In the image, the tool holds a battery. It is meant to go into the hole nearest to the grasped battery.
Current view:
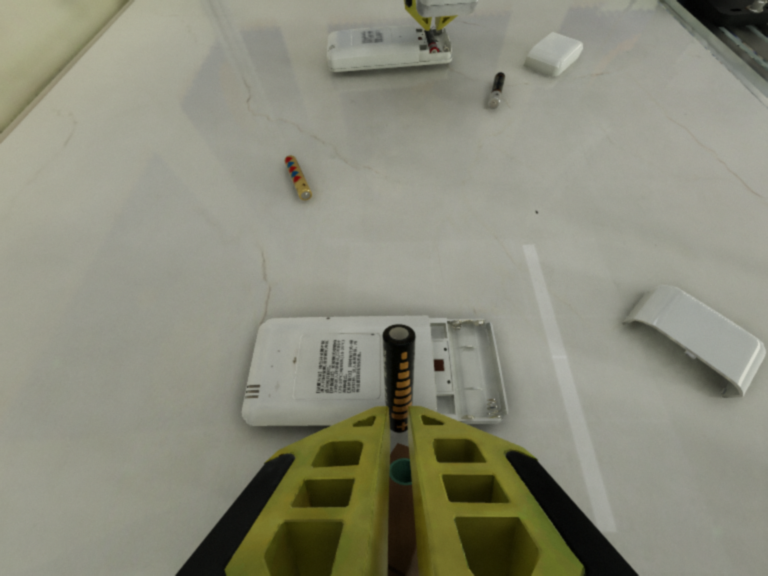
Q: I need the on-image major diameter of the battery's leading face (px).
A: 26 px

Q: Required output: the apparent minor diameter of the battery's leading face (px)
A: 24 px

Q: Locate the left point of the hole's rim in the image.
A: (391, 470)

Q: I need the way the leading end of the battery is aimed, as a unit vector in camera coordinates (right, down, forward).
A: [0.03, 0.87, 0.50]

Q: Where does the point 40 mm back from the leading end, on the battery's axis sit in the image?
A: (398, 344)

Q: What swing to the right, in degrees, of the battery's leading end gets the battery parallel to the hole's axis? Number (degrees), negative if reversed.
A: 1

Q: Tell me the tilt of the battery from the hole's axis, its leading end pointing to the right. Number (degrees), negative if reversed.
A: -1

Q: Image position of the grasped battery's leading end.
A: (398, 422)

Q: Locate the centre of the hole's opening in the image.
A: (405, 470)

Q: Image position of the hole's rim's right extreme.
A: (419, 471)

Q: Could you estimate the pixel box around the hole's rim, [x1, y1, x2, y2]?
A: [391, 460, 418, 482]

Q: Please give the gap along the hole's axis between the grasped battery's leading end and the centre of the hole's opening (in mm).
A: 20.6 mm

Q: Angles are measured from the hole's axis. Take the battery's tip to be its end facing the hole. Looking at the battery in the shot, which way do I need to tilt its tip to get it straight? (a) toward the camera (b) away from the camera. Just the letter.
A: a

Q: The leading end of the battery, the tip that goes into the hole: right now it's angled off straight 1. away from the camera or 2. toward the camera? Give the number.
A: 1

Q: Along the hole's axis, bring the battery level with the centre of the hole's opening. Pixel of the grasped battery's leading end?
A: (399, 470)

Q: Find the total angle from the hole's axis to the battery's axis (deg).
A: 24°
